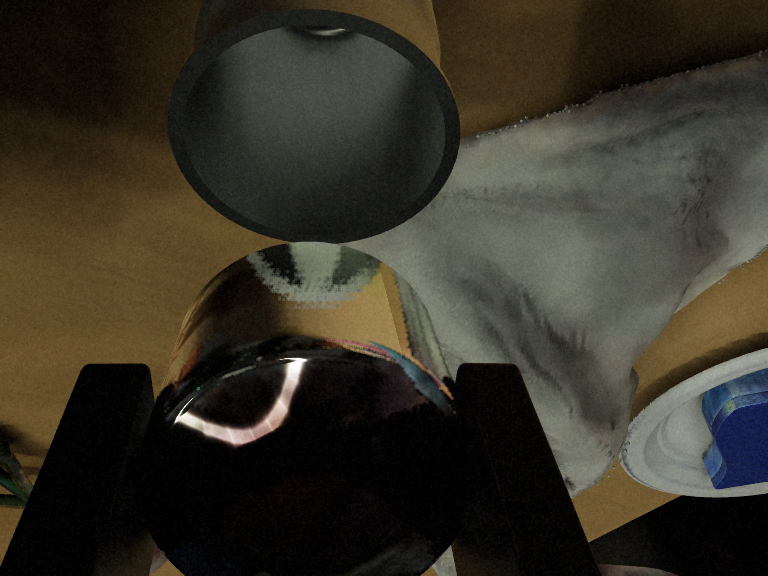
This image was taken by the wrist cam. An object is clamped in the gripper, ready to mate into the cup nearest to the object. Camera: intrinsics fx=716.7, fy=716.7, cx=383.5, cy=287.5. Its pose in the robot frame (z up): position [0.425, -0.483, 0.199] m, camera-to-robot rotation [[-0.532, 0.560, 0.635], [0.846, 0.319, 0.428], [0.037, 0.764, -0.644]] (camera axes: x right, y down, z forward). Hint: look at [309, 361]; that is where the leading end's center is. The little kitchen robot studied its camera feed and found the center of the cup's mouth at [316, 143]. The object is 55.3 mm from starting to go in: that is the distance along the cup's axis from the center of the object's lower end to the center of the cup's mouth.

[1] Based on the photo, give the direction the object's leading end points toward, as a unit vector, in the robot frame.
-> [0.41, 0.19, -0.89]
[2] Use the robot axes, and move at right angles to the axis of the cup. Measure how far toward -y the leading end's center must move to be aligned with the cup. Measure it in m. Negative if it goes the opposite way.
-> -0.0016
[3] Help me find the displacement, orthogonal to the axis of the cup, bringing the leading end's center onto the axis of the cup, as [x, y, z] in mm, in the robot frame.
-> [3.7, 1.6, 0.0]
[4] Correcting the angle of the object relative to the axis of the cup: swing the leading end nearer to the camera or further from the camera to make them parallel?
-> Nearer
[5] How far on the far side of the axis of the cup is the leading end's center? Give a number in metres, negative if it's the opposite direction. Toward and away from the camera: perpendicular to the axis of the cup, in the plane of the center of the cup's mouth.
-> -0.0040
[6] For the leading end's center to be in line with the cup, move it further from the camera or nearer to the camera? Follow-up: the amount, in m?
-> Further, 0.0040 m
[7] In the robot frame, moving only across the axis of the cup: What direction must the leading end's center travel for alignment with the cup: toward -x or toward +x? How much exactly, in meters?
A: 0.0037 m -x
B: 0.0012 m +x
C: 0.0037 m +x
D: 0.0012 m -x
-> C
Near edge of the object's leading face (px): [312, 239]
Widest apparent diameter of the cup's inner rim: 262 px
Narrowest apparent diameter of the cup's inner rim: 208 px
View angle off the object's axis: 29 degrees
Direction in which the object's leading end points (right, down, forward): [-0.09, -0.39, 0.92]
